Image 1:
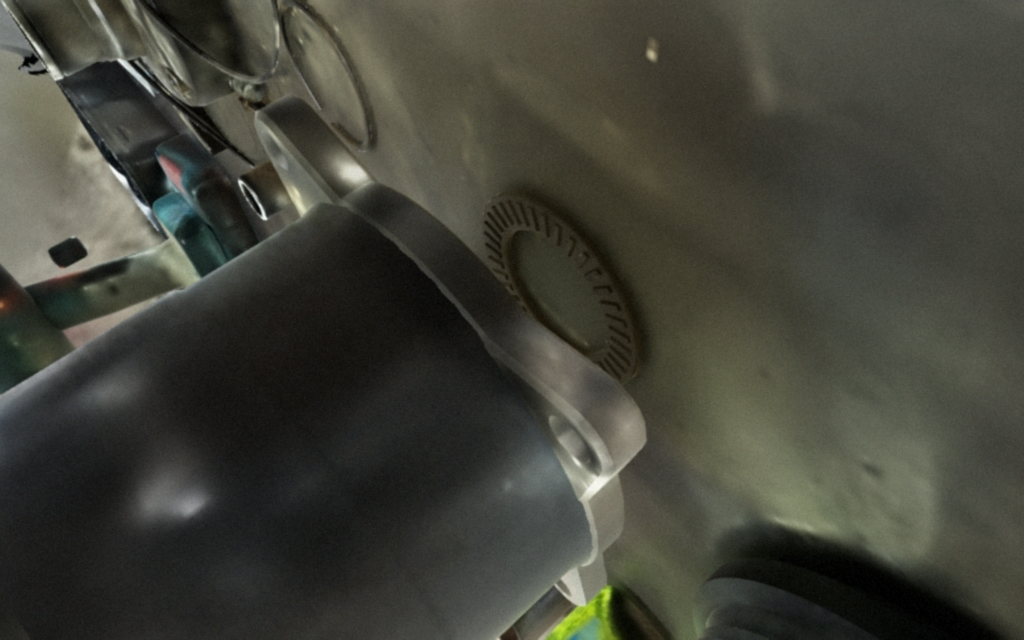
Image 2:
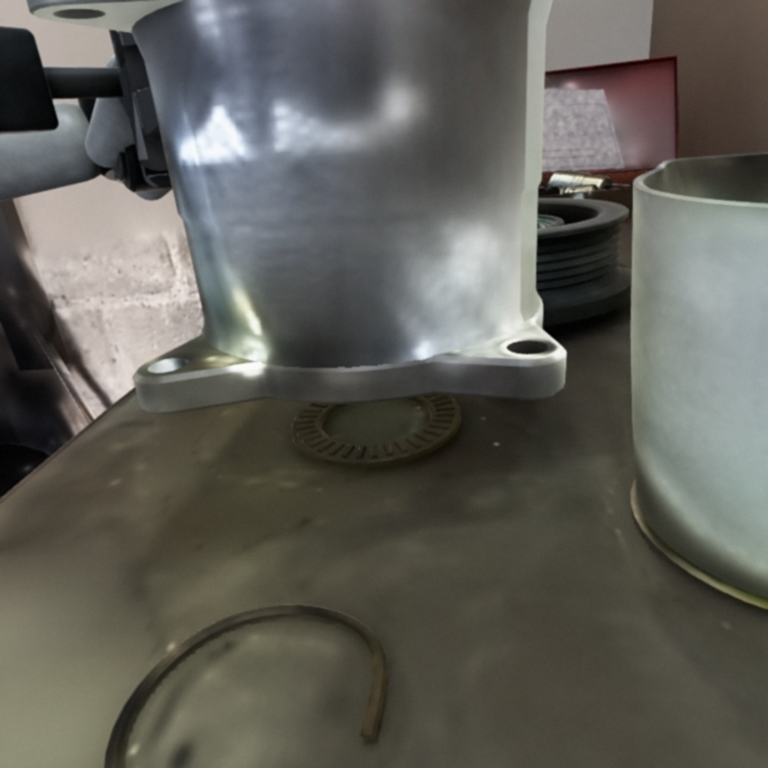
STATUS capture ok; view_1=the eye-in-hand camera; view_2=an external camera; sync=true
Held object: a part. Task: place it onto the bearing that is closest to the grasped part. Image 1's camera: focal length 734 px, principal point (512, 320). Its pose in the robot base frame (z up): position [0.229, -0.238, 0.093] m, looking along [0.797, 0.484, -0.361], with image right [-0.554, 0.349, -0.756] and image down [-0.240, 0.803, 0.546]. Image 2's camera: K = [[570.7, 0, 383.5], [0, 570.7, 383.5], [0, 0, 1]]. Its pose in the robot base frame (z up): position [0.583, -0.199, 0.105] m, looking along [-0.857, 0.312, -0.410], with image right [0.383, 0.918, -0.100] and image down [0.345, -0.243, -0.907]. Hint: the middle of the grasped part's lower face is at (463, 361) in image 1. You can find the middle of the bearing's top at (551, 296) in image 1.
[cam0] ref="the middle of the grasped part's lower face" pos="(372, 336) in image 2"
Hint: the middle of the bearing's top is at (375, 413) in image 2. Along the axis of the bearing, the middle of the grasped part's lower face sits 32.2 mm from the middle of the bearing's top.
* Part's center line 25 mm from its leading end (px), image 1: (390, 416)
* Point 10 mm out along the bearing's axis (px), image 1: (525, 315)
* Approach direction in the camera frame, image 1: [0.76, -0.55, 0.36]
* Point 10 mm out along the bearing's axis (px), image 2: (372, 390)
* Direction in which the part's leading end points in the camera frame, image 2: [0.08, 0.91, 0.40]
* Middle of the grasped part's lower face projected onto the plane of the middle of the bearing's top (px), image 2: (381, 414)
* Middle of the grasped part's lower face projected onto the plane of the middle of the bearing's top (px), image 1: (548, 299)
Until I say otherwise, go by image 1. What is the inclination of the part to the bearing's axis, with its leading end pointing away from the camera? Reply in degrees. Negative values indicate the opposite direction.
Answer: 0
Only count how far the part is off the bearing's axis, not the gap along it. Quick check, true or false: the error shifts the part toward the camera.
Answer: False
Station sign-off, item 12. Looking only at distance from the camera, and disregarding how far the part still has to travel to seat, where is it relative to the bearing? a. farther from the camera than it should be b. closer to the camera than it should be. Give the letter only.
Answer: a
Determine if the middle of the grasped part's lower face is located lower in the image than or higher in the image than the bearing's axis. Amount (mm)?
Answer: 0.4 mm lower
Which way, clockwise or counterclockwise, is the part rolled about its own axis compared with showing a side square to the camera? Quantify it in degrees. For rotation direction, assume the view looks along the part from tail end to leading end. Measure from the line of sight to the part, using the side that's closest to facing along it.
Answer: 28 degrees counterclockwise
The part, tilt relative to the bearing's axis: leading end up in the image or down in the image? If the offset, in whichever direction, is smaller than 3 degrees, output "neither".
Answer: neither
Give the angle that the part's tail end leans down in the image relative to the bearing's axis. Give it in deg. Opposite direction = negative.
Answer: +1
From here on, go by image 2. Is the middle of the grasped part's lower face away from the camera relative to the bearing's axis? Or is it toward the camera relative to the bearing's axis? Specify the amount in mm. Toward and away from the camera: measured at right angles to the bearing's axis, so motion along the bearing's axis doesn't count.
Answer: 1.6 mm toward
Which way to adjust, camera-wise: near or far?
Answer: Far.
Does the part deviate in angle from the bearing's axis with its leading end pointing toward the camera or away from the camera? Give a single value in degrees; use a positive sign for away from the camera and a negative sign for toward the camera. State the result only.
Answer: -1
